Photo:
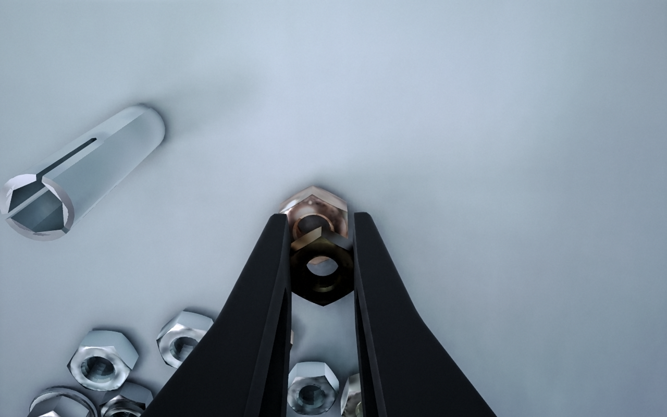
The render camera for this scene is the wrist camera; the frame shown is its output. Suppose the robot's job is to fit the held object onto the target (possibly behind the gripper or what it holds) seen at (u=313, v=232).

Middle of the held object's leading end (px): [322, 259]
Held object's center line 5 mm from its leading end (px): [322, 269]
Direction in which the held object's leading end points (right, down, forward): [-0.01, -0.33, 0.94]
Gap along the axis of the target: 3 mm
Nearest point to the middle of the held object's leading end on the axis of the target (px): [313, 237]
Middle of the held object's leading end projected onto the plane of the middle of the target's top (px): [322, 254]
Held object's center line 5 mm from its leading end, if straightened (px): [322, 270]
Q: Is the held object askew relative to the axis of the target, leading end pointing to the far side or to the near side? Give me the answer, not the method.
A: Far side
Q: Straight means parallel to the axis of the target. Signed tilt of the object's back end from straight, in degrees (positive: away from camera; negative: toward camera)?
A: -3.5°
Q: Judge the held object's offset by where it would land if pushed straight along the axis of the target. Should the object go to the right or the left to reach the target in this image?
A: The left
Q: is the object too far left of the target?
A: no
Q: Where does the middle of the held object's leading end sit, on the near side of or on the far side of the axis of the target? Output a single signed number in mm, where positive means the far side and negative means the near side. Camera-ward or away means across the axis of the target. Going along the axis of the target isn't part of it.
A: +6
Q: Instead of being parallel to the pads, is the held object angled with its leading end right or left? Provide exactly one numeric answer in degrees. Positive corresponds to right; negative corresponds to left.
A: 0.0
